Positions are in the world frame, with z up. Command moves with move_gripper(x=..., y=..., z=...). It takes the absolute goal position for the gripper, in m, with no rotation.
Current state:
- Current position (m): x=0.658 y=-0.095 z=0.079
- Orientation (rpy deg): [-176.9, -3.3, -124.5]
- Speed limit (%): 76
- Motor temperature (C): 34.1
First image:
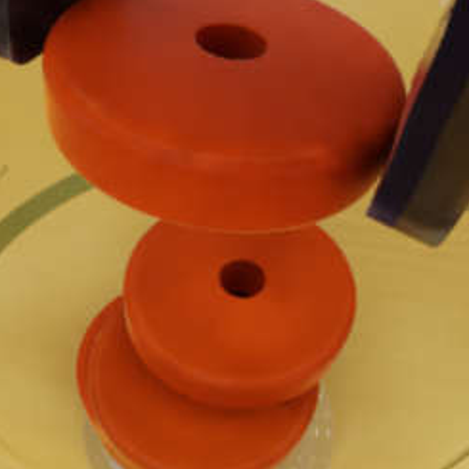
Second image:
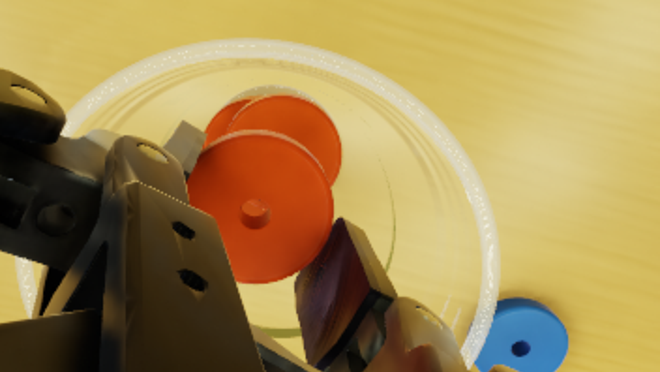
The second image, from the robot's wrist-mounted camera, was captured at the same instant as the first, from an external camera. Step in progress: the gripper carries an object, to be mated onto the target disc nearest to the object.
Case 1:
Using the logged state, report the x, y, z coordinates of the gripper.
x=0.658 y=-0.095 z=0.079
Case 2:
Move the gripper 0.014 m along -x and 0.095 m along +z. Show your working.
Now at x=0.658 y=-0.095 z=0.079
Move by x=-0.014 y=0.000 z=0.095
x: 0.658 - 0.014 = 0.644
y: -0.095 + 0.000 = -0.095
z: 0.079 + 0.095 = 0.174
So: move_gripper(x=0.644, y=-0.095, z=0.174)
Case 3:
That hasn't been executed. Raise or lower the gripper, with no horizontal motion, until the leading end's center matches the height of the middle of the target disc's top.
move_gripper(x=0.658, y=-0.095, z=0.044)
